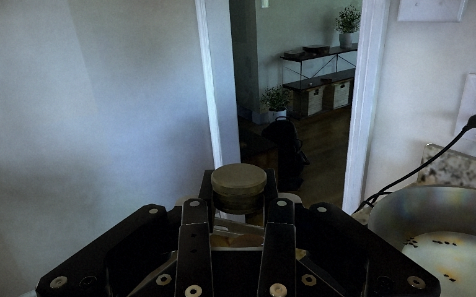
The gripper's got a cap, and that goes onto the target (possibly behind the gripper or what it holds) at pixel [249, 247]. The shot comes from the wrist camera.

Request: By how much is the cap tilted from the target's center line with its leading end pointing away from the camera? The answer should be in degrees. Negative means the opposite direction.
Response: -5
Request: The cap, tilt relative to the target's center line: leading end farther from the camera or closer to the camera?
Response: Closer
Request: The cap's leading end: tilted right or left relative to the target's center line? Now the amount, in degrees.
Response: Left, 3°
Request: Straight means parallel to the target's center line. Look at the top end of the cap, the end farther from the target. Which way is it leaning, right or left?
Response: Right
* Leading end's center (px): [239, 200]
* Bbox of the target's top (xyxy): [229, 234, 269, 263]
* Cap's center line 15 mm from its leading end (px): [238, 176]
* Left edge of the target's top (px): [229, 249]
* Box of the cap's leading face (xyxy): [212, 187, 266, 215]
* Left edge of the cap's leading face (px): [212, 200]
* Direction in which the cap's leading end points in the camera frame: [0.01, 0.94, 0.35]
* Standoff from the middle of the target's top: 36.1 mm
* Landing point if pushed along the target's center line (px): [243, 247]
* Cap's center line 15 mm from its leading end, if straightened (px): [237, 177]
